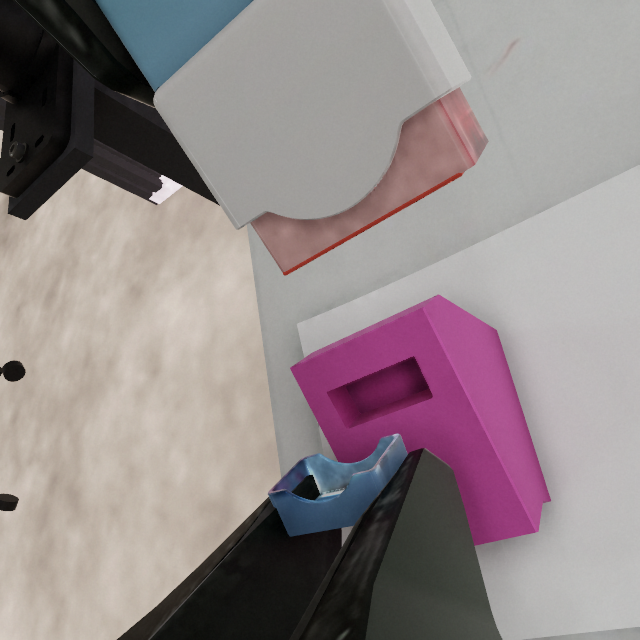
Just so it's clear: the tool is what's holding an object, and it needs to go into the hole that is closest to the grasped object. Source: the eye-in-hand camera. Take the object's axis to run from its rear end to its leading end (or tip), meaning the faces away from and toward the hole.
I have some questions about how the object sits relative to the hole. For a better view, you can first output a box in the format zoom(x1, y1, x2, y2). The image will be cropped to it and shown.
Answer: zoom(260, 260, 560, 560)
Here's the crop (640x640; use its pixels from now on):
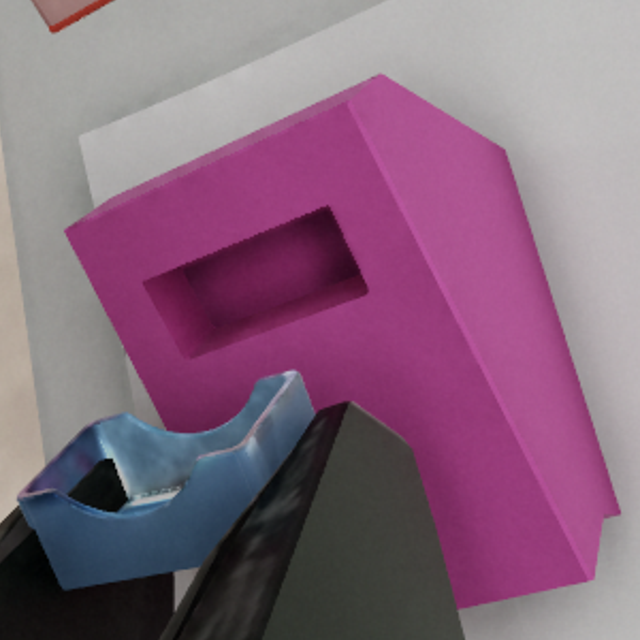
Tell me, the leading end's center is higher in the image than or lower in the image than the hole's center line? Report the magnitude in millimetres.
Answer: 6.5 mm lower
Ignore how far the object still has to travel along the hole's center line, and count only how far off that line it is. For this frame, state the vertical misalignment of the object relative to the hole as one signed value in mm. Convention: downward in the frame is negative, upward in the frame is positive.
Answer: -6.5 mm
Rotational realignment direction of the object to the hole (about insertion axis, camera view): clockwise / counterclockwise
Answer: counterclockwise
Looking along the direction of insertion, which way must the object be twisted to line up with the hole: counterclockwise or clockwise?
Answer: counterclockwise
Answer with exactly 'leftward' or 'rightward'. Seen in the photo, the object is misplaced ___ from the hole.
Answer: rightward
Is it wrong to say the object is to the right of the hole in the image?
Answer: No
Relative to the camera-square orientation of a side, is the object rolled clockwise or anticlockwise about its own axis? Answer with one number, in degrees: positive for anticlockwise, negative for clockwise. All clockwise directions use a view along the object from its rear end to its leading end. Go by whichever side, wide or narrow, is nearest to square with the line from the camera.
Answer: -33
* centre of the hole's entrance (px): (252, 287)
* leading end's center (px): (210, 439)
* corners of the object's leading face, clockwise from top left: (90, 420), (302, 366), (342, 460), (127, 505)
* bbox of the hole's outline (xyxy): [141, 204, 373, 362]
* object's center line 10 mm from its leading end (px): (168, 493)
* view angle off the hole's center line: 29 degrees
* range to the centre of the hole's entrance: 13.5 cm
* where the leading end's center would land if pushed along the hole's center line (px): (280, 347)
